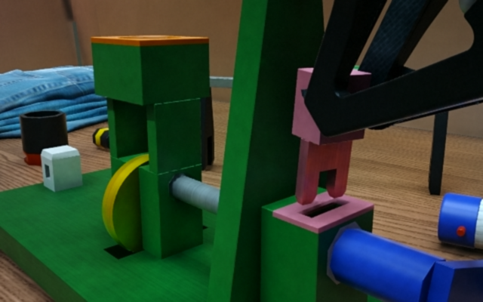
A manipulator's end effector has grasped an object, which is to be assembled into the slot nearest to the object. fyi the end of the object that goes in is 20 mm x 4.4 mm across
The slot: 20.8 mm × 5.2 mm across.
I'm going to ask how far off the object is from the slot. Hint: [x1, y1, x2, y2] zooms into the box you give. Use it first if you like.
[250, 110, 380, 240]
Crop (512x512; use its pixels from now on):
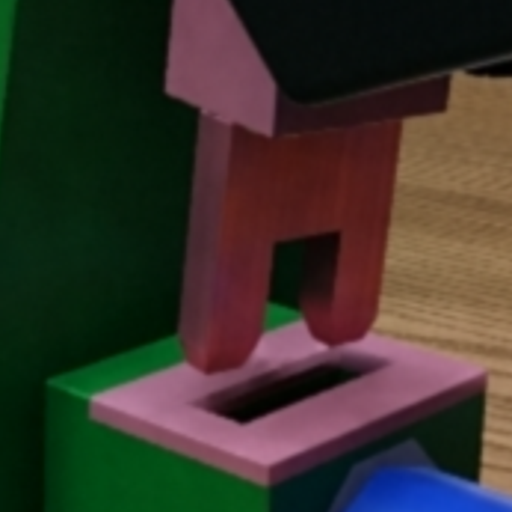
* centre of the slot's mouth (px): (294, 382)
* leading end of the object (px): (276, 353)
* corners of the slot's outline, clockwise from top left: (193, 403), (339, 347), (388, 362), (243, 421)
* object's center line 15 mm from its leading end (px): (295, 192)
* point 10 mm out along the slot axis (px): (298, 275)
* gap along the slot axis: 3.2 mm
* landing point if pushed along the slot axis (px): (275, 387)
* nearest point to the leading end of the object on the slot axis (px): (295, 348)
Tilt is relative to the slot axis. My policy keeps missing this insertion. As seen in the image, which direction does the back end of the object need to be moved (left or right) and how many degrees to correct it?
Left, 4 degrees
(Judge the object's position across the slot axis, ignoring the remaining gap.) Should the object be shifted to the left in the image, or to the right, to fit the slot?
It should be shifted to the right.
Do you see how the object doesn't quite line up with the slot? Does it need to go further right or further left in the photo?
It needs to go further right.
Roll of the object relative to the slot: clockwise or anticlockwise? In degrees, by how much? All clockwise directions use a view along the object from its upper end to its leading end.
clockwise, 10°
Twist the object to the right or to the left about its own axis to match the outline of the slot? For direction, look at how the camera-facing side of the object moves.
right
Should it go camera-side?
No.
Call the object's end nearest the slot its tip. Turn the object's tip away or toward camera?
toward
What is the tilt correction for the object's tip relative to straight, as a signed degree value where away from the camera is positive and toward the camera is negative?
-3°
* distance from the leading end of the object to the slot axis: 2.2 mm
